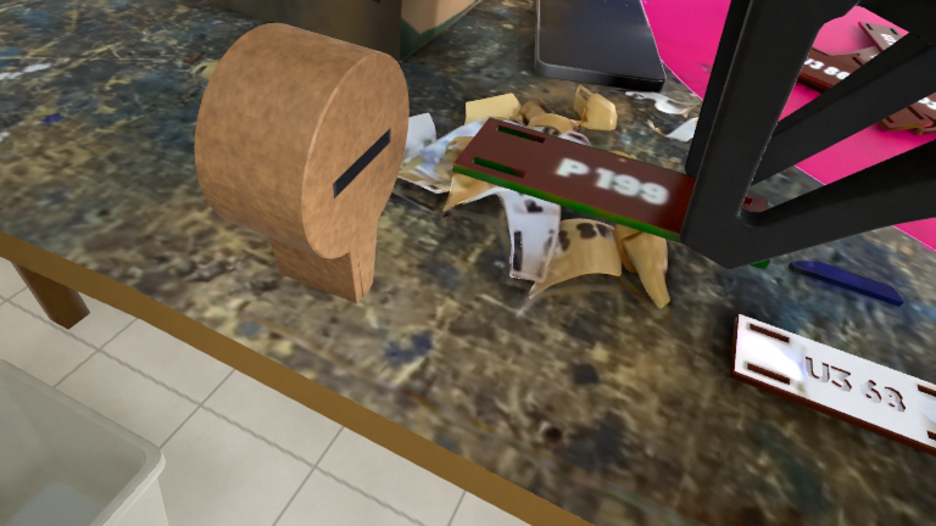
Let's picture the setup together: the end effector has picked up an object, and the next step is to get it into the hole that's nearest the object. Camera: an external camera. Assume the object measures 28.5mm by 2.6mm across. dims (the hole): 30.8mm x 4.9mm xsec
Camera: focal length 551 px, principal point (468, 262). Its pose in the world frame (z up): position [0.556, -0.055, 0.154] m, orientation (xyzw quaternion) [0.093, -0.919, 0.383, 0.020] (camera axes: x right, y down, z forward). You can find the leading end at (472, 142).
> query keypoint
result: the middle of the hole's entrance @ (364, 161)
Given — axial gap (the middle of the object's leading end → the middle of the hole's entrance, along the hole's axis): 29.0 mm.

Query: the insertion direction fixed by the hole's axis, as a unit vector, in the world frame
[0.98, -0.22, 0.00]
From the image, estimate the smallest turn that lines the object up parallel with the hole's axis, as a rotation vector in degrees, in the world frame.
[0, -1, 0]
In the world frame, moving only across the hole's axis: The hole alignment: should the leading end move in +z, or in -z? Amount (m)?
-z, 0.0106 m
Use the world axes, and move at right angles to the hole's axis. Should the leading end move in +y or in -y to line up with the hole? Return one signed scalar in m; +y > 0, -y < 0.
+0.0096
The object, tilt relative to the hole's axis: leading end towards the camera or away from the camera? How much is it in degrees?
0°
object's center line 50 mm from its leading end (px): (648, 196)
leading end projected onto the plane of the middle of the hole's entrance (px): (379, 113)
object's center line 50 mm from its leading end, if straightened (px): (647, 197)
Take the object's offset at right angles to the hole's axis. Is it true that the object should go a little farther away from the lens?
No
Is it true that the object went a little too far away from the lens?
Yes
